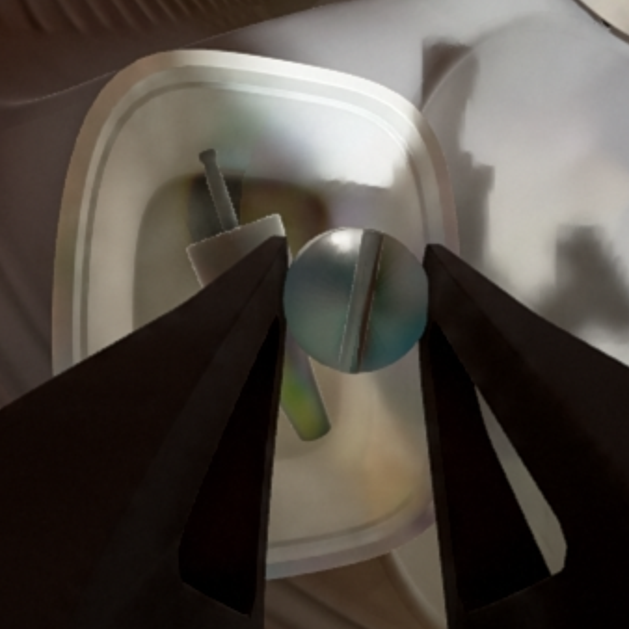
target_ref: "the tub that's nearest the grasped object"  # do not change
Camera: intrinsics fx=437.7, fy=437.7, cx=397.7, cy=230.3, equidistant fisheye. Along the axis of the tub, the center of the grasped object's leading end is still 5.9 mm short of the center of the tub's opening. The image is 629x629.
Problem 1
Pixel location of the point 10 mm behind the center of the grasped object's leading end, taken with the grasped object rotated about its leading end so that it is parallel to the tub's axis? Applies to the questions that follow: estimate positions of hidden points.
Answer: (373, 292)
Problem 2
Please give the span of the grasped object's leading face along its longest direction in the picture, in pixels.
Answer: 136
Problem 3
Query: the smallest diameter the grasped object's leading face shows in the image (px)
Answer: 134
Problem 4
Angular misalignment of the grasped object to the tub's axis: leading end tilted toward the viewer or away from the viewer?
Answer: away
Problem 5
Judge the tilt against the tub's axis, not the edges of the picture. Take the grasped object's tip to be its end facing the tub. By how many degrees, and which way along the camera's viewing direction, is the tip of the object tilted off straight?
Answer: 17.5° away from the camera
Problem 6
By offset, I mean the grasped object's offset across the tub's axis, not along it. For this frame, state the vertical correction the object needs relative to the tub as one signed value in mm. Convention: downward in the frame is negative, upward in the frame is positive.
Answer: -1.2 mm
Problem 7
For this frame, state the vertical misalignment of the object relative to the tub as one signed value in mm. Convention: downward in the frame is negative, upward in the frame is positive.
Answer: +1.2 mm
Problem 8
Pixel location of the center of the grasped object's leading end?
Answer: (352, 296)
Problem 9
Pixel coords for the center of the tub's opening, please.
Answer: (278, 314)
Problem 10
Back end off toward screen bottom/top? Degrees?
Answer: Toward screen bottom, 6.5°
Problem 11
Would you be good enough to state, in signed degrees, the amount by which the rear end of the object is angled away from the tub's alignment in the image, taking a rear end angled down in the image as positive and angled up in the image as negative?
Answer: +6.5°
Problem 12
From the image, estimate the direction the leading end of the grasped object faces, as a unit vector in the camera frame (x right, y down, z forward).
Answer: [-0.21, 0.06, 0.97]
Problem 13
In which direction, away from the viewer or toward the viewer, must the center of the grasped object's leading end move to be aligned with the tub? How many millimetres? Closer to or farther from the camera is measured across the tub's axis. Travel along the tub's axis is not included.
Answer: 14.0 mm toward
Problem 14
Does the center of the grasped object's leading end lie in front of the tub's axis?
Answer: no
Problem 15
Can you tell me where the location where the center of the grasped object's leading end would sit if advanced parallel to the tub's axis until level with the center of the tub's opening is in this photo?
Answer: (341, 298)
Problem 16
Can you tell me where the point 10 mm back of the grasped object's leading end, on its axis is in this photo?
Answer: (358, 301)
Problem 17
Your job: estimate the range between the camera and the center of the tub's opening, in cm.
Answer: 8.8 cm
